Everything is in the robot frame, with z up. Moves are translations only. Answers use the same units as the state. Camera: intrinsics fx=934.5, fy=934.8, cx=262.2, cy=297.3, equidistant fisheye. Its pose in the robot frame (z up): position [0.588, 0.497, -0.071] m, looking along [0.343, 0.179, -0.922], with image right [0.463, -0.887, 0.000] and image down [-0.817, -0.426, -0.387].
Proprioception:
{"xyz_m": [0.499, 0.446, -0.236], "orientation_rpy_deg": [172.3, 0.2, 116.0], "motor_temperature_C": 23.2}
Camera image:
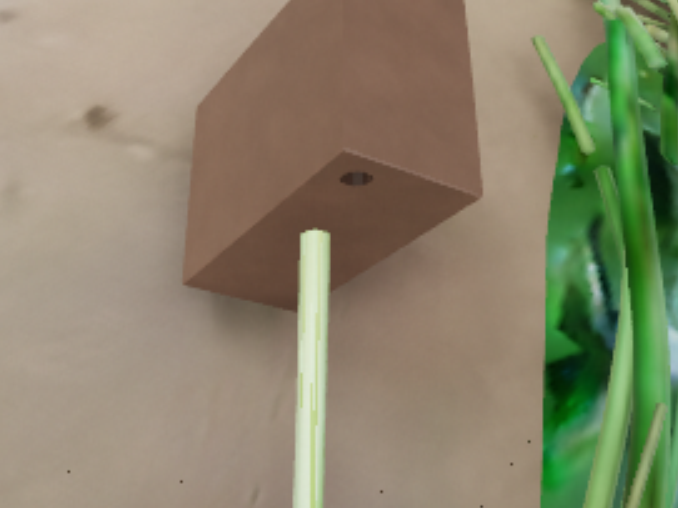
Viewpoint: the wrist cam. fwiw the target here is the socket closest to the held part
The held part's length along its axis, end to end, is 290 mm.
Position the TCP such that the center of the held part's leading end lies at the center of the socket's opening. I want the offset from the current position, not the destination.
[0.012, -0.002, 0.000]
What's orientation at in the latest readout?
[172.3, 0.2, 116.0]
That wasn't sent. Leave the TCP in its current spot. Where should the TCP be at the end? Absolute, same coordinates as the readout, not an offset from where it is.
[0.499, 0.446, -0.236]
